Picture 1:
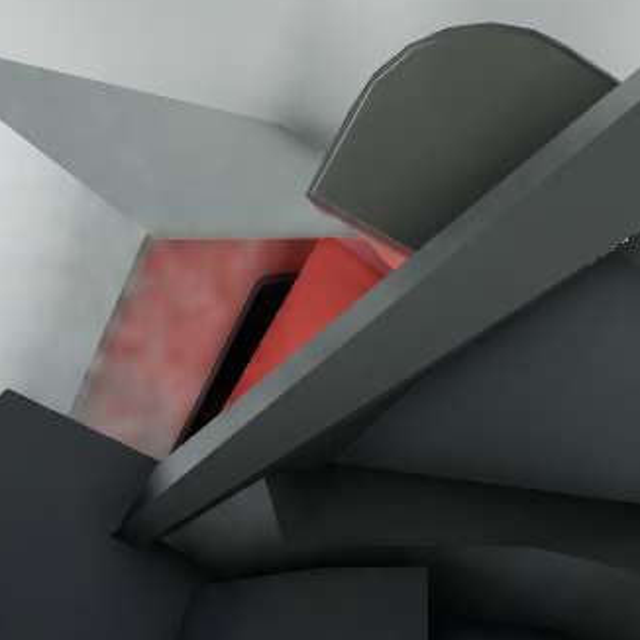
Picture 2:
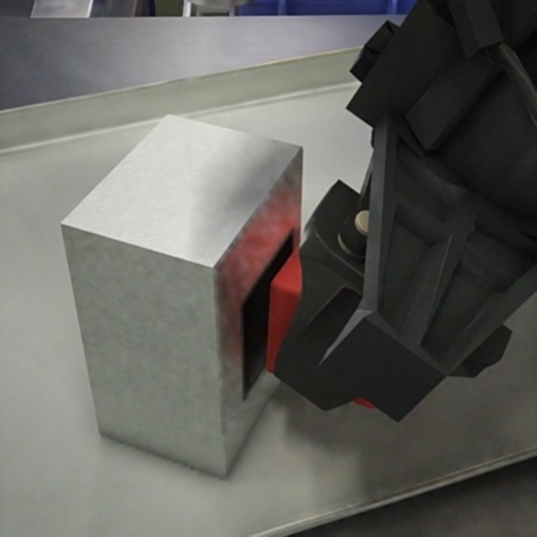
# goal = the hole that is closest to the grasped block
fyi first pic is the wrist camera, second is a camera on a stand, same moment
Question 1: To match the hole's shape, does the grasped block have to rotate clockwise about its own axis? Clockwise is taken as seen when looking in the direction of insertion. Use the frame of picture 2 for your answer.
No

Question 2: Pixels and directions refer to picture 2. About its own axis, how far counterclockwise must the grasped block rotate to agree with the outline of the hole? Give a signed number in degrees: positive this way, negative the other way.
2

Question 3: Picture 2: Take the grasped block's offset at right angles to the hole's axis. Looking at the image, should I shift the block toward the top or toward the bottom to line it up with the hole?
Shift it toward the bottom of the image.

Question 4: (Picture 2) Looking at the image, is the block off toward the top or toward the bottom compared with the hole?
It's off toward the top of the image.

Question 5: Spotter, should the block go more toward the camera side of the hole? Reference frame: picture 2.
Yes

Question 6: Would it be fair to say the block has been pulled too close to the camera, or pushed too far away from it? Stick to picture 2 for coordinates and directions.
pushed

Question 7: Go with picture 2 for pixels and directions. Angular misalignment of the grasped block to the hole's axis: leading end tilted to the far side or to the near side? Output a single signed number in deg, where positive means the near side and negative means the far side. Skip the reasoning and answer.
0

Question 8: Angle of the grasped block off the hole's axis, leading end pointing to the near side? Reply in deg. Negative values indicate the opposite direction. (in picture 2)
0

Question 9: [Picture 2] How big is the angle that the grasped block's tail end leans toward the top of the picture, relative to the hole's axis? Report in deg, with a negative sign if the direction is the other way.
-2

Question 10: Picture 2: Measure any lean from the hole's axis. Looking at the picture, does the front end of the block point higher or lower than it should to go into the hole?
higher
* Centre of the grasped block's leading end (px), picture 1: (320, 325)
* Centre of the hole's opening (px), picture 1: (280, 367)
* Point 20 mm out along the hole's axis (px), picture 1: (369, 436)
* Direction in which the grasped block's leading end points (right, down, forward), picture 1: [-0.78, -0.59, 0.21]
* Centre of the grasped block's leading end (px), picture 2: (290, 295)
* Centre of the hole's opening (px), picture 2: (268, 314)
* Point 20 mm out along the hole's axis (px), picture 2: (328, 332)
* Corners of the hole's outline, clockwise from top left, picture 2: (292, 232), (290, 321), (245, 396), (242, 306)
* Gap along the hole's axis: 3 mm
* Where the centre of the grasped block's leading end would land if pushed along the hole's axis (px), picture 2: (282, 293)
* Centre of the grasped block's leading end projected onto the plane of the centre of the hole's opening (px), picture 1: (307, 315)
